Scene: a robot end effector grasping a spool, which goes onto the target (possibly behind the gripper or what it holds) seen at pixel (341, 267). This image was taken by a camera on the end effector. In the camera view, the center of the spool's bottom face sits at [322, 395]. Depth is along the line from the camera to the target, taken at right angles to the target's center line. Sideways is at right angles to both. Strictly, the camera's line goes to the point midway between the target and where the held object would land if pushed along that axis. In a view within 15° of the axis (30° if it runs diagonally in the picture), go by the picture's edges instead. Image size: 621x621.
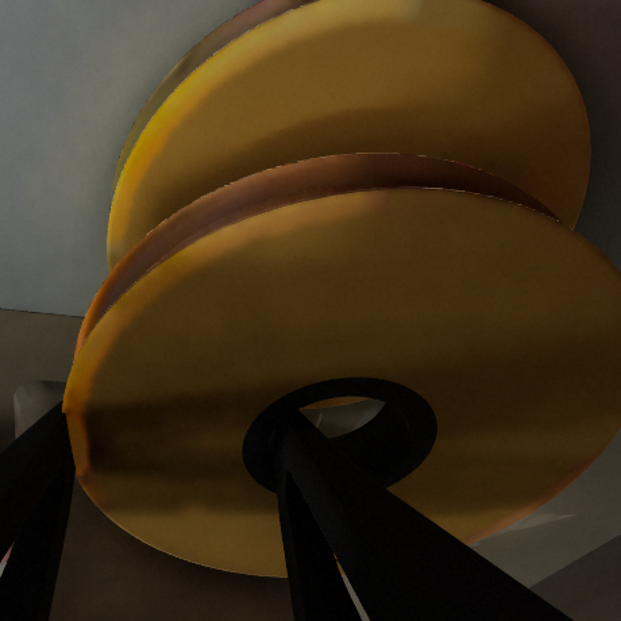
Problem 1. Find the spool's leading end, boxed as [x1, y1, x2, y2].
[73, 153, 593, 528]

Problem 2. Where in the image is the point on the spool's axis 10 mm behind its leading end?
[332, 427]

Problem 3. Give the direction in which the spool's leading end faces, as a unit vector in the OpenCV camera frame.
[-0.01, -0.61, 0.79]

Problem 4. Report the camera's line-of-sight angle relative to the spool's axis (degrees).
48

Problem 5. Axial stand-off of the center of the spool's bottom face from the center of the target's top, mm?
27.4 mm

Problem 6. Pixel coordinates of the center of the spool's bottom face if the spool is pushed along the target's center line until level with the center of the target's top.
[297, 320]

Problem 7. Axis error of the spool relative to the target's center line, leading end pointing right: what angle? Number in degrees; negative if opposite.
1

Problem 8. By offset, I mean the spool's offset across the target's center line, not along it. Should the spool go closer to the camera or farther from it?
Closer

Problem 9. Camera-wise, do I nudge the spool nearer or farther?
nearer

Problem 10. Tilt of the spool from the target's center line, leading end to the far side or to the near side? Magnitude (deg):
7° to the far side
